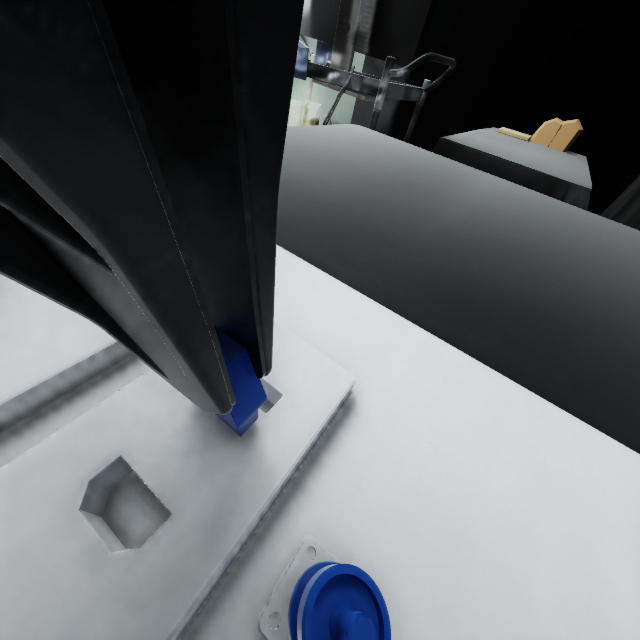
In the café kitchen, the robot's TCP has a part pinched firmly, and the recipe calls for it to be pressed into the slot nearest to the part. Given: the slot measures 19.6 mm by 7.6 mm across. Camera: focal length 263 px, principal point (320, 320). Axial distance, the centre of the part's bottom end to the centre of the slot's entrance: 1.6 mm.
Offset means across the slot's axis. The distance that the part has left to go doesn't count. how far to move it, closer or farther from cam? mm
farther, 6.5 mm

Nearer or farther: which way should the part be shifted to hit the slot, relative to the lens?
Farther
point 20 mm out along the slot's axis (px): (250, 343)
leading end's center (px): (225, 406)

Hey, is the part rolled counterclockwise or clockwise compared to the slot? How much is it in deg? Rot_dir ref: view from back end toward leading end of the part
0 degrees

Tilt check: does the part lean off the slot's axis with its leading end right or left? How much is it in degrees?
1 degree right
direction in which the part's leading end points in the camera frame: [-0.17, 0.69, 0.71]
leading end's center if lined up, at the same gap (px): (250, 381)
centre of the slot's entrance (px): (250, 384)

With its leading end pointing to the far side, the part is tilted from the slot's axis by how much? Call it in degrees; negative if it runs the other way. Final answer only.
-1

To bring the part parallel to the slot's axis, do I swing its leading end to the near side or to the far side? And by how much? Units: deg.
1 degree to the far side
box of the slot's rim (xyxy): [217, 358, 283, 414]

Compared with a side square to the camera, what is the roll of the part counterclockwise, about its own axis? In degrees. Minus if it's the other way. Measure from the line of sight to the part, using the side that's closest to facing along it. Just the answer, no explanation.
+32
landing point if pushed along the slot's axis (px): (226, 408)
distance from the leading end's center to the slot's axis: 9.7 mm
